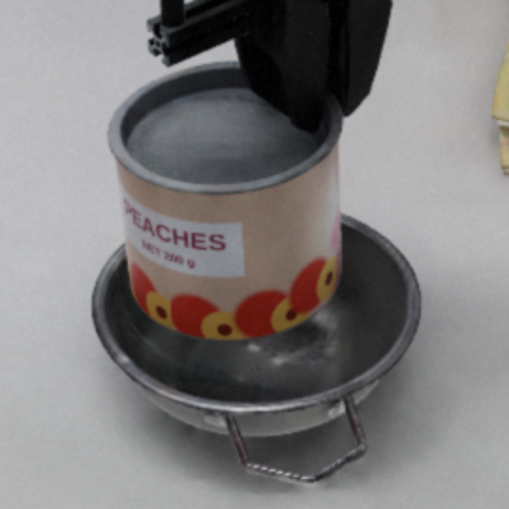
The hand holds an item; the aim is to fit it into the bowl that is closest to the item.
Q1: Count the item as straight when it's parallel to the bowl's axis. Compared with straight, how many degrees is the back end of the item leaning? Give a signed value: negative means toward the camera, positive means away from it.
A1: +2°

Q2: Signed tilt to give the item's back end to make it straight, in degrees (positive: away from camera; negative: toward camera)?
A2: -2°

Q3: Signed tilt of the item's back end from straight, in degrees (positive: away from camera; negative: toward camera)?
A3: +2°

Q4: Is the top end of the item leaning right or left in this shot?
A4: Left.

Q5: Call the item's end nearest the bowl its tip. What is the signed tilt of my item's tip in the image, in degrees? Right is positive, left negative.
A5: 2°

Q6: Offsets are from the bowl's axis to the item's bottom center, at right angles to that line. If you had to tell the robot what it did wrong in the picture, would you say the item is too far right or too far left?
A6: I'd say it's too far left.

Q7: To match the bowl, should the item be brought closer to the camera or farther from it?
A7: Closer
